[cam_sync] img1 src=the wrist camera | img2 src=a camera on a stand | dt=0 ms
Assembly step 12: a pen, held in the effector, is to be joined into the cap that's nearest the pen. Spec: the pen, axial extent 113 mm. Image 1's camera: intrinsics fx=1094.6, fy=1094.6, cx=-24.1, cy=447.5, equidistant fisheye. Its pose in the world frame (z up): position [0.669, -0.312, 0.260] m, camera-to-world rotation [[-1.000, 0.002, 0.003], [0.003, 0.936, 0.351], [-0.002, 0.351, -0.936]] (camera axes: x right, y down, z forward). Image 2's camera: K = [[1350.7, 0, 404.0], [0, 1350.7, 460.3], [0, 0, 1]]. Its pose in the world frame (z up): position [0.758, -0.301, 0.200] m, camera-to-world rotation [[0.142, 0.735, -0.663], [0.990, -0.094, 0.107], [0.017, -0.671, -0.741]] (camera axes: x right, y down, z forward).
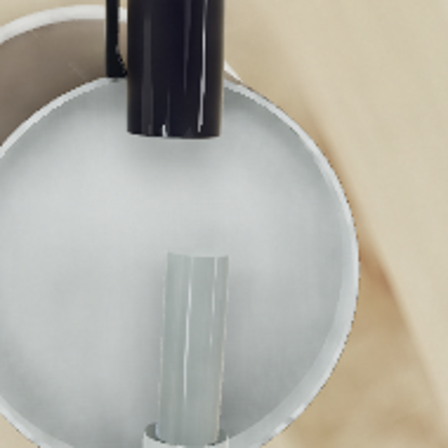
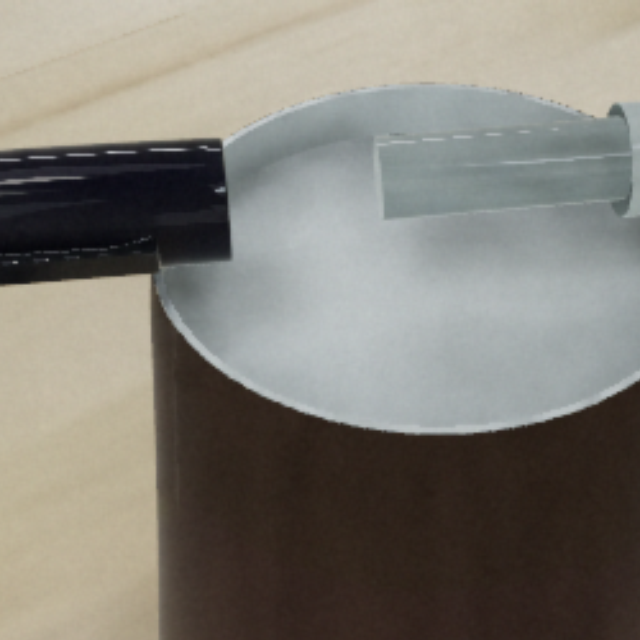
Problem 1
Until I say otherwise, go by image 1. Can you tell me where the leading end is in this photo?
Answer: (197, 251)
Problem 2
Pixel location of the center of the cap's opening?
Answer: (173, 135)
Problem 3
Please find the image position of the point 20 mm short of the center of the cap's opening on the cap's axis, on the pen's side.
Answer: (168, 280)
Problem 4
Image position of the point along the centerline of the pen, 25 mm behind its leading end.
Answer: (187, 423)
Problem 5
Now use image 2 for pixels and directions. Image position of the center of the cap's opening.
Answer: (228, 200)
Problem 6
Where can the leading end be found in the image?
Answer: (378, 179)
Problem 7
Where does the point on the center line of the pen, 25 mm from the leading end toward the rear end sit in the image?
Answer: (604, 159)
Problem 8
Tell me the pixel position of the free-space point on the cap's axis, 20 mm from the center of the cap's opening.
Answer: (418, 187)
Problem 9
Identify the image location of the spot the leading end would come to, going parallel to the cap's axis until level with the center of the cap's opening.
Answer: (227, 189)
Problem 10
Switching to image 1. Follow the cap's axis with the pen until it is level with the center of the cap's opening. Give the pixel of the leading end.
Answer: (202, 135)
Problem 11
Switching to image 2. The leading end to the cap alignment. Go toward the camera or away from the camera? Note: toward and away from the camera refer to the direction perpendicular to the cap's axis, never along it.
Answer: Toward
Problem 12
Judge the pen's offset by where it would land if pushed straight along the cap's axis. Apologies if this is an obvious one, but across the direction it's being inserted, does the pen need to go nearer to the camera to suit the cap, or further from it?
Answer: nearer
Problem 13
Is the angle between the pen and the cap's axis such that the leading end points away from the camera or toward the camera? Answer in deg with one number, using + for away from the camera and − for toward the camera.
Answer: 2
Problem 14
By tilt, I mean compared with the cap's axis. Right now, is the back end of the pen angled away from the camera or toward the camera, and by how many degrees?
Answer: Toward the camera, 2 degrees
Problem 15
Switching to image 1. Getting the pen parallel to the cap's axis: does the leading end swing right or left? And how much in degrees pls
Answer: 0°
